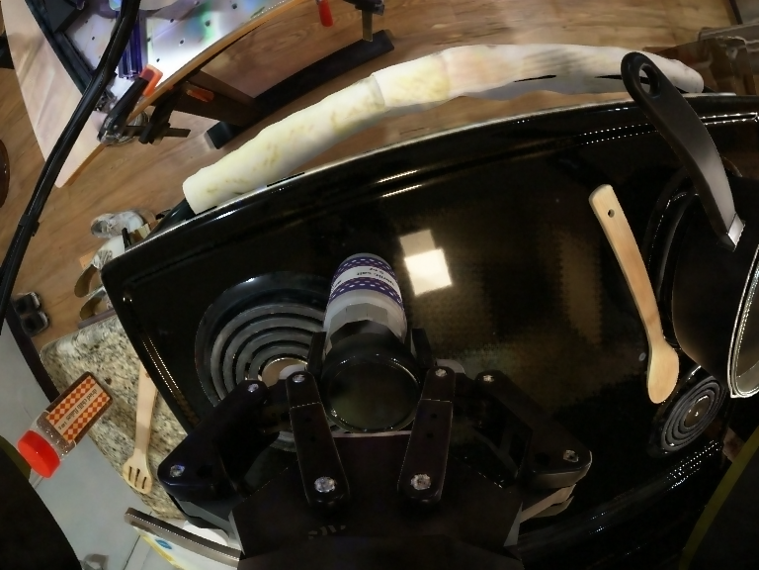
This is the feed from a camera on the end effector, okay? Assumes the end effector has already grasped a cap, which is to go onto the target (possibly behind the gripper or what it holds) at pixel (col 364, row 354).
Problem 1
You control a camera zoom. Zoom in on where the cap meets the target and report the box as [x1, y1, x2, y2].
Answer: [290, 260, 480, 450]
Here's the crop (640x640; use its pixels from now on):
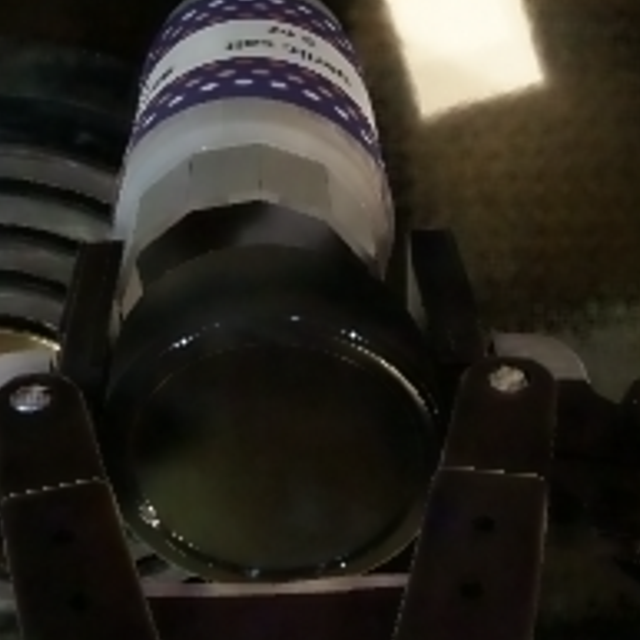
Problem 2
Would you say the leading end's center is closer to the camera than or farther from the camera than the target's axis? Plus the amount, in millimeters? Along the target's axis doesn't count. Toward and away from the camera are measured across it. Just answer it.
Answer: 8.0 mm farther
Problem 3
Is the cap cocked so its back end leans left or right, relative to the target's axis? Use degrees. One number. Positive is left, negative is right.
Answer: 0
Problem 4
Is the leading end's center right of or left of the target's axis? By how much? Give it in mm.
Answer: 2.7 mm right
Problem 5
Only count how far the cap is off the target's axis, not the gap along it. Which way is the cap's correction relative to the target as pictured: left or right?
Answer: Left
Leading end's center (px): [269, 381]
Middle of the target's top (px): [249, 316]
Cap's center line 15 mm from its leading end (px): [271, 442]
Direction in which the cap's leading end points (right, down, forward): [-0.04, -0.31, 0.95]
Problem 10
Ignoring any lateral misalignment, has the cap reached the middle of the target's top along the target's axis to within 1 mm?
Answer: No
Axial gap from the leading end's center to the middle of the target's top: 4.5 mm
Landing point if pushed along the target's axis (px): [268, 364]
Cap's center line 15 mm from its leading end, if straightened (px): [270, 444]
